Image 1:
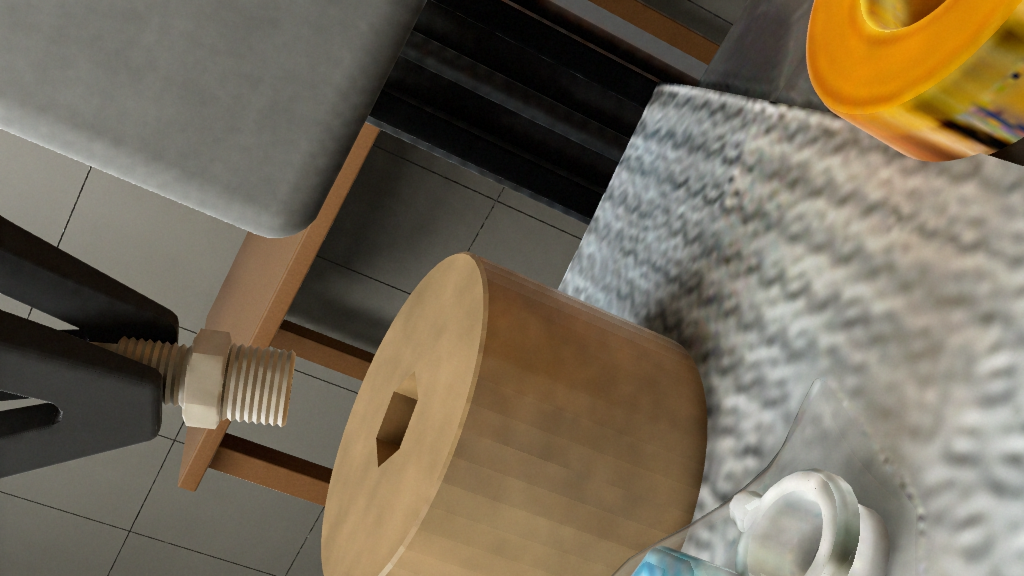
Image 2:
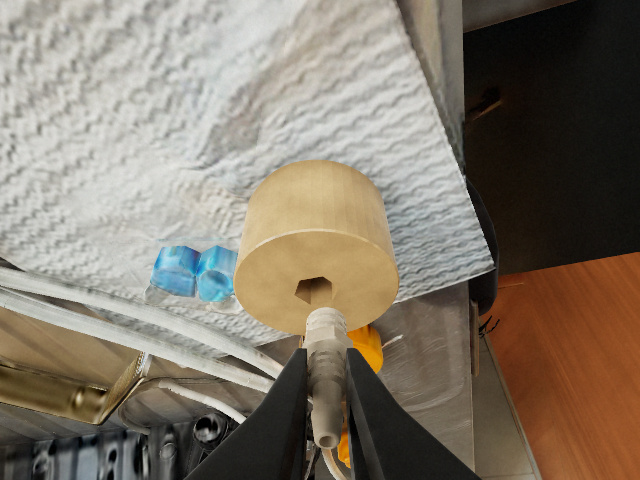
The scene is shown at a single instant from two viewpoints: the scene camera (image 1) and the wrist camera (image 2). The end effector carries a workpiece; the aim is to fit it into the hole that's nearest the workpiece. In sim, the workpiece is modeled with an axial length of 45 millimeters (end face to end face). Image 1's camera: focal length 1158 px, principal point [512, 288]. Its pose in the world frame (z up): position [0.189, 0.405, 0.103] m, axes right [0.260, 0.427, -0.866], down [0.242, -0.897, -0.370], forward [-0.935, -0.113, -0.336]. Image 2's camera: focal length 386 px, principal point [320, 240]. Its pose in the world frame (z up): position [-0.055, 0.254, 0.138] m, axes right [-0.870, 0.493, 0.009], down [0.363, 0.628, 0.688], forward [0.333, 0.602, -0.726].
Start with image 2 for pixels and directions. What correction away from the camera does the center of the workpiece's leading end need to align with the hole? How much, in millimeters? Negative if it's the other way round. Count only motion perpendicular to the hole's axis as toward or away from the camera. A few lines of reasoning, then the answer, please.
Image 2: leading end at [326, 322], hole at [316, 291]
Image 1: leading end at [290, 389], hole at [396, 418]
Let g be the gap along the axis, d the offset away from image 2's camera, and s the offset to the right in image 2
s ≈ 3.3 mm
In image 2 it looks 10.5 mm out along the axis: 0.78 g + 0.63 d - 0.01 s = 10.5
In image 1 it looks 18.8 mm out along the axis: 0.96 g - 0.2 d + 0.21 s = 18.8
Solving: g = 17.8 mm, d = -5.3 mm
Answer: 5.3
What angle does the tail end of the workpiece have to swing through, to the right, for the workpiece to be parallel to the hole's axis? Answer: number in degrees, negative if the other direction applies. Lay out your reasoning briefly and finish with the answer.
Leading end at [326, 322]
30 mm back along its center line: [327, 392]
If it were straight, that would be at [328, 412]
The difference has a component of 1.5 px to the left
At about 3.64 px/mm, that's 1.5 / 3.64 = 0.4 mm
Its tail end leans asin(0.4 / 30) = 1° that way, so its leading end points to the right
Answer: 1
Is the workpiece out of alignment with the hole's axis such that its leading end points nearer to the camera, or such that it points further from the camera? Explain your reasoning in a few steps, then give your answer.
If it were straight, the workpiece would be seen about 56° from end-on
It's seen about 38° from end-on
Its tail end leans 56 - 38 = 18° nearer to the camera, so its leading end points further from the camera
Answer: further
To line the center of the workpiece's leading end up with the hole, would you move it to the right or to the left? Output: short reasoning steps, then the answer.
Leading end at [326, 322], hole at [316, 291]
Gap along the axis ≈ 17.8 mm
Pushed straight in, it lands at [325, 282]
Its miss has a component of 8.9 px to the right
Scale that way ≈ 2.66 px/mm
Offset = 8.9 / 2.66 = 3.3 mm
Answer: left
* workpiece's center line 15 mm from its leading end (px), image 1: [201, 377]
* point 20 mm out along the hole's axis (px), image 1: [288, 379]
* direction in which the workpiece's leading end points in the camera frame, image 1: [0.98, 0.14, 0.16]
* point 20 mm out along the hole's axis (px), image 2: [316, 336]
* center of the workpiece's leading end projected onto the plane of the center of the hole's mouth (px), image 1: [384, 423]
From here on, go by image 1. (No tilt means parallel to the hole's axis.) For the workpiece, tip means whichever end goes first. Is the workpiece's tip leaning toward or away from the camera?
It's leaning toward the camera.
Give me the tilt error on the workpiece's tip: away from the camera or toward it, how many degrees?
Toward the camera, 12°
